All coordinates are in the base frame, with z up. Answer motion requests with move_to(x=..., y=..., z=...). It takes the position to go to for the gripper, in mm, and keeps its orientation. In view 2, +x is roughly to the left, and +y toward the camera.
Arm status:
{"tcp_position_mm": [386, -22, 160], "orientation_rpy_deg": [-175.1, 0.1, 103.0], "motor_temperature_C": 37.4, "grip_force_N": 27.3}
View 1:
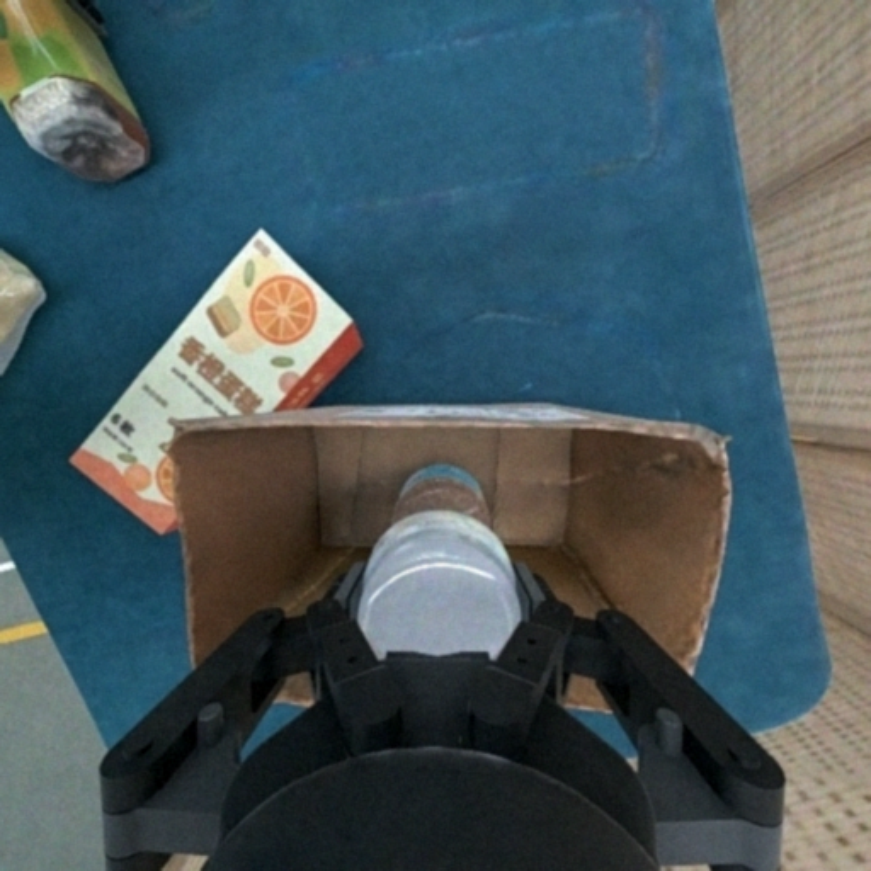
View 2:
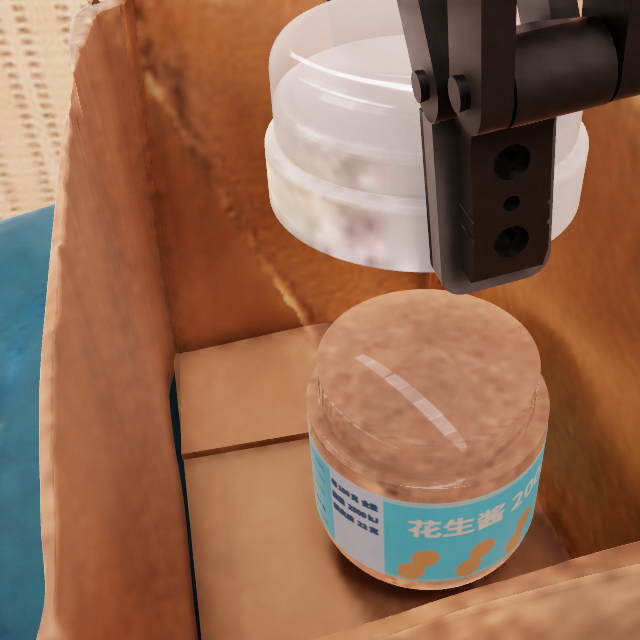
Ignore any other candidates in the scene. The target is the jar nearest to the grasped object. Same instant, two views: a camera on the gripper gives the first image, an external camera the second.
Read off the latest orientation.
[-175.1, 0.1, 103.0]

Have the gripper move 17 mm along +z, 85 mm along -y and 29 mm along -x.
move_to(x=357, y=-107, z=177)
